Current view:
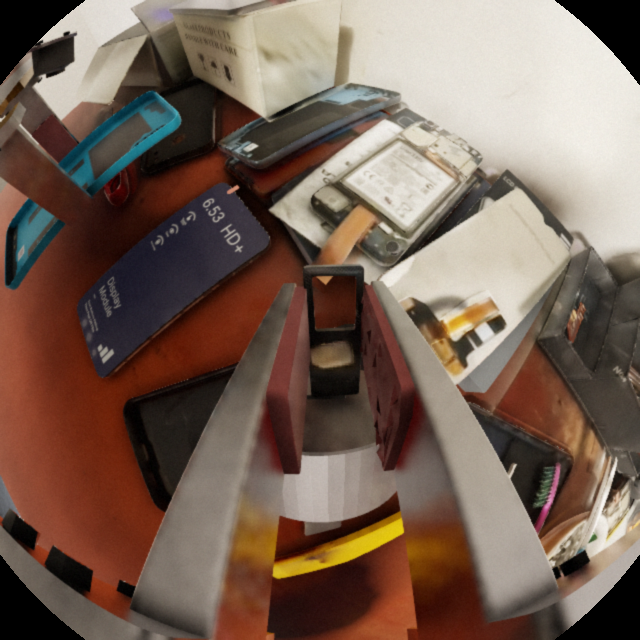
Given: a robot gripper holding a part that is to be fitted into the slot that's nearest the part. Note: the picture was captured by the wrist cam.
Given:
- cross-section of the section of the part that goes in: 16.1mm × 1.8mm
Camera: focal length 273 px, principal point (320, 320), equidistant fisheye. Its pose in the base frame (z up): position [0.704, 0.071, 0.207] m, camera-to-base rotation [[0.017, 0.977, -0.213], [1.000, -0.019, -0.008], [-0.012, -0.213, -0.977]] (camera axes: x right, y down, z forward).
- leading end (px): (335, 394)
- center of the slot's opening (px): (319, 397)
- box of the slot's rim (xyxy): [293, 394, 345, 399]
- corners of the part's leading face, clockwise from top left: (311, 394), (358, 392), (358, 395), (311, 397)
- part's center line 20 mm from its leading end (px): (334, 346)
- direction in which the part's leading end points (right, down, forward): [0.05, 0.88, 0.47]
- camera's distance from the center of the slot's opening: 9.5 cm
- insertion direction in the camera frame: [0.02, 0.99, 0.17]
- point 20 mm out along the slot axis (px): (318, 340)
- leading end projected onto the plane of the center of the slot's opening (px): (335, 397)
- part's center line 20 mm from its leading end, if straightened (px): (334, 337)
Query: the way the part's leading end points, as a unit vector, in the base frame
[0.76, 0.02, -0.65]
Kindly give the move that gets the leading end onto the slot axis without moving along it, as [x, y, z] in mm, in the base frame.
[-0.3, -5.2, -0.8]
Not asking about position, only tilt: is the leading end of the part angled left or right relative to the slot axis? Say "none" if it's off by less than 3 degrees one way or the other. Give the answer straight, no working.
none
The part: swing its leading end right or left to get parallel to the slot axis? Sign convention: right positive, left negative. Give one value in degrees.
-1
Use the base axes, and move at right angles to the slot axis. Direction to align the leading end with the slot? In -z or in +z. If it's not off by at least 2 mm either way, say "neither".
neither
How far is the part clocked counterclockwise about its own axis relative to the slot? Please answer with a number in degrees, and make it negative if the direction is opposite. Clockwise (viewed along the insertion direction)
-1
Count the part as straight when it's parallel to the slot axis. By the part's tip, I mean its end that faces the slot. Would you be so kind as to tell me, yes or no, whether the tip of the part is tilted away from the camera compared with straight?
Yes
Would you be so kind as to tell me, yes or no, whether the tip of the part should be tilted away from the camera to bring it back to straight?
No
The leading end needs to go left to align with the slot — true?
yes
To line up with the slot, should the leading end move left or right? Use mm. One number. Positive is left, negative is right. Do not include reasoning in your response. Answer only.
+5
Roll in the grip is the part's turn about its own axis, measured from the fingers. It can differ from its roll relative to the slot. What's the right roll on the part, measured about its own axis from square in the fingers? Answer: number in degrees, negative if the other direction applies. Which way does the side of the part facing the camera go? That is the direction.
+1
